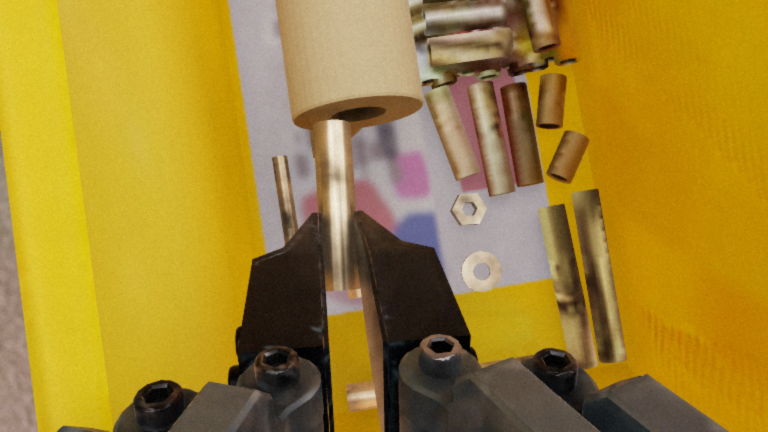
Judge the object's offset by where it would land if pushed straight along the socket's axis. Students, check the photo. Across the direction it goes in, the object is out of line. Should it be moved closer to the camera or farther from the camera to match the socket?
Farther
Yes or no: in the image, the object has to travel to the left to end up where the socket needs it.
No
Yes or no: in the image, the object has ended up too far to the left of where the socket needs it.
Yes
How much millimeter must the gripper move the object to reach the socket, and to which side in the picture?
6.4 mm to the right
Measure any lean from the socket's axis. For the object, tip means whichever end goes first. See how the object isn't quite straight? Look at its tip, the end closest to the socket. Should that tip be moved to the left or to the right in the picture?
Left
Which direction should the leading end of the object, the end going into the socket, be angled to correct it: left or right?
left
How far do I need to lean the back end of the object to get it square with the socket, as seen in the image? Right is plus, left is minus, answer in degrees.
5°
